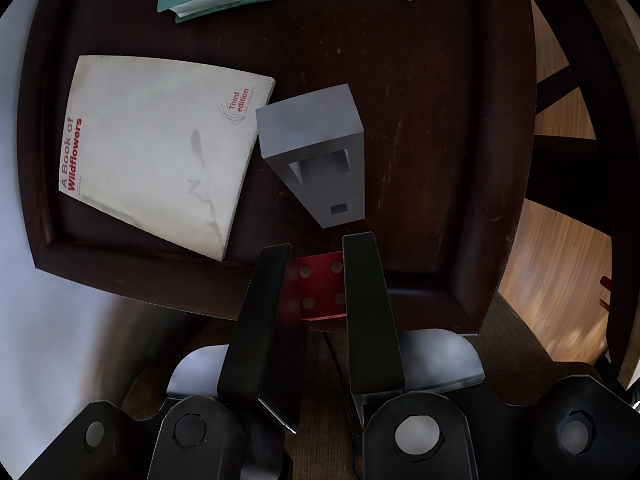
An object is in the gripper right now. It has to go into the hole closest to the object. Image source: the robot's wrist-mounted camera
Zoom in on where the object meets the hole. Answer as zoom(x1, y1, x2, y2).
zoom(130, 90, 400, 360)
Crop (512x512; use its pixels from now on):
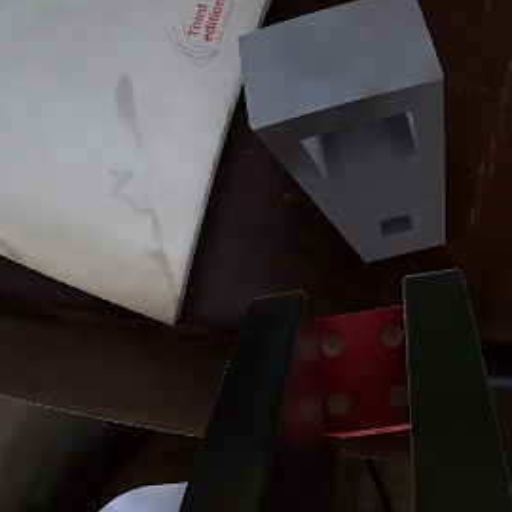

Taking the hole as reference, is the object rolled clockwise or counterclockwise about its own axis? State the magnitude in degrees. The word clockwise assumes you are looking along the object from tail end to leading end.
1° clockwise

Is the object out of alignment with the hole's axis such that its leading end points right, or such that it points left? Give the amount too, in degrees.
4° right

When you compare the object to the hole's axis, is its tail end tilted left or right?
left

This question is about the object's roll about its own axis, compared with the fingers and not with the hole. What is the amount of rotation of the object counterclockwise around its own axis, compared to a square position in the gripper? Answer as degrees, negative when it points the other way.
0

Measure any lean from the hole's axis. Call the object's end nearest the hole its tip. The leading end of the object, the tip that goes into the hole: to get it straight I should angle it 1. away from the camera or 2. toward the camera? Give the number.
2

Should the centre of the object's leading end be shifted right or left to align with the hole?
right

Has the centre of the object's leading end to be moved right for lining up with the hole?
yes

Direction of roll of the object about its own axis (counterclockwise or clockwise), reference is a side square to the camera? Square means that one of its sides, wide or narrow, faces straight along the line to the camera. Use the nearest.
counterclockwise

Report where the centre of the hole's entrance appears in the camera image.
(364, 147)

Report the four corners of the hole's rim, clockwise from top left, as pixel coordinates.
(300, 140), (411, 111), (418, 154), (325, 178)

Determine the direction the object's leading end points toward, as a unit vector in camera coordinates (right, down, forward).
[-0.12, -0.94, 0.33]

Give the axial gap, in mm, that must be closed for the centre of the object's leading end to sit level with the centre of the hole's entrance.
26.1 mm
